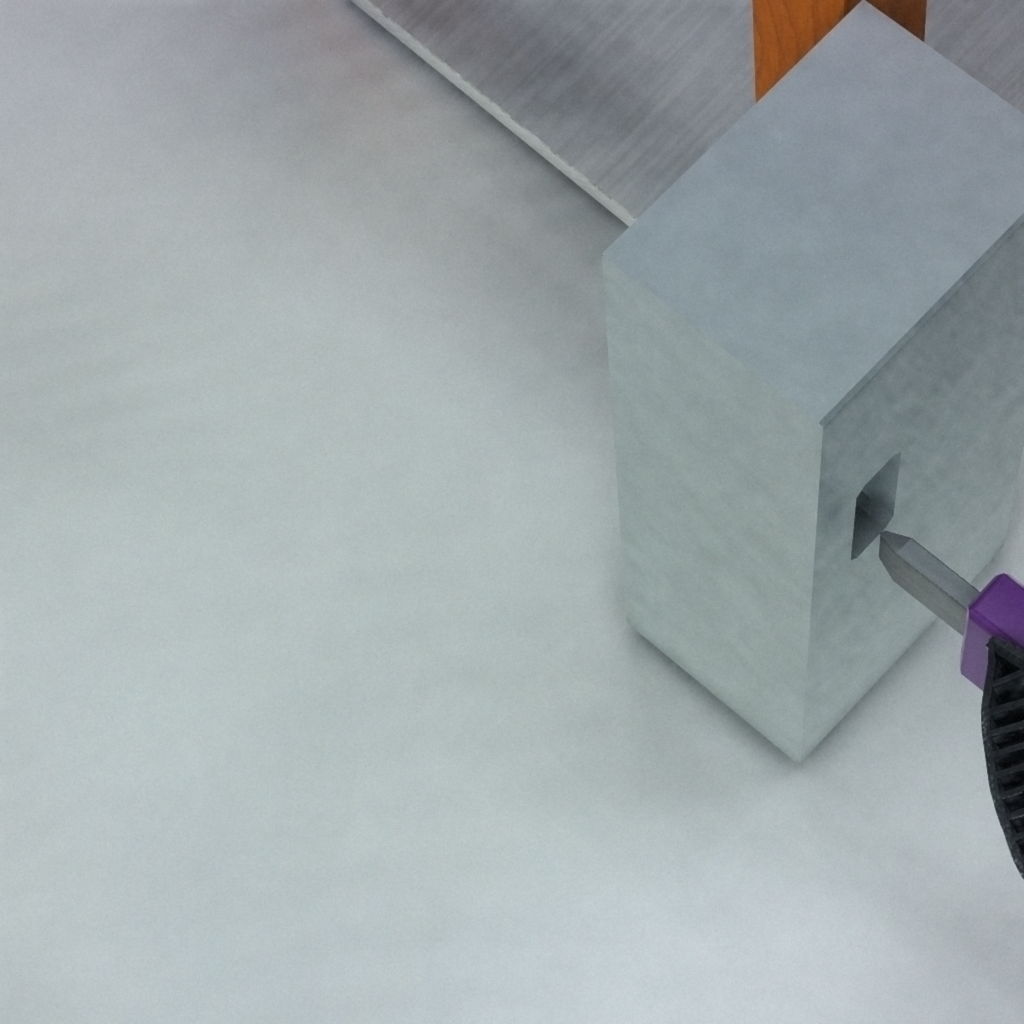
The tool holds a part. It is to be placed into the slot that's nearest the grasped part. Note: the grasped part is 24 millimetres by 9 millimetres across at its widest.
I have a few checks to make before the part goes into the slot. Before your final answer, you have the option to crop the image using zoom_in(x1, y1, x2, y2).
zoom_in(744, 380, 1024, 660)
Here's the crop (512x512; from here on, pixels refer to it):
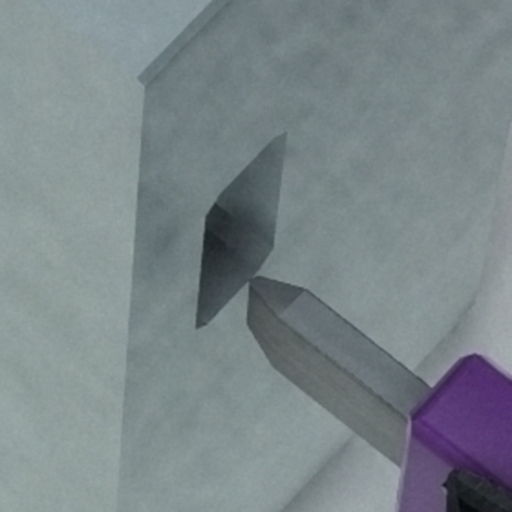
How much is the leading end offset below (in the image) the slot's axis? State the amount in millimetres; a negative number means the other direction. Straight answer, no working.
3.5
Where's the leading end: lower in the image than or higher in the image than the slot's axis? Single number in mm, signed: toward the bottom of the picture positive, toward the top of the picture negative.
3.5
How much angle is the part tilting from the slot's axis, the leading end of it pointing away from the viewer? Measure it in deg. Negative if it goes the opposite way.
0
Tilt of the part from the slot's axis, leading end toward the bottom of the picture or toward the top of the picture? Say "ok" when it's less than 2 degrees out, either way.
ok
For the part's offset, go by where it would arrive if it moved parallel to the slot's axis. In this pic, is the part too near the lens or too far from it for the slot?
Too near
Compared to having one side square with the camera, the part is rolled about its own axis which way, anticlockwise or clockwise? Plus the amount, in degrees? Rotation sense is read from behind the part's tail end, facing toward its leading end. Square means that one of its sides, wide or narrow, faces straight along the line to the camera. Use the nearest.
19 degrees clockwise
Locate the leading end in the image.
x=250, y=297
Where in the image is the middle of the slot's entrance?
x=240, y=232
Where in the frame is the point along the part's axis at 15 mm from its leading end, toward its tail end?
x=397, y=413
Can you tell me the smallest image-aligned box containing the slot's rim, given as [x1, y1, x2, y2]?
[194, 122, 288, 338]
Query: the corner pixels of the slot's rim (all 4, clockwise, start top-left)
x=288, y=122, x=272, y=256, x=194, y=338, x=206, y=208
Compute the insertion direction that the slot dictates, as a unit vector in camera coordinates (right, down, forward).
[-0.73, -0.60, 0.33]
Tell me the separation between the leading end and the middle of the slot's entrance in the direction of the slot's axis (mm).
4.9
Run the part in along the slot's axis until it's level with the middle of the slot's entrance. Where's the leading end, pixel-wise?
x=203, y=260
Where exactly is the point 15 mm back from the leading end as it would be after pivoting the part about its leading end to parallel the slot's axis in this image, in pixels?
x=397, y=413
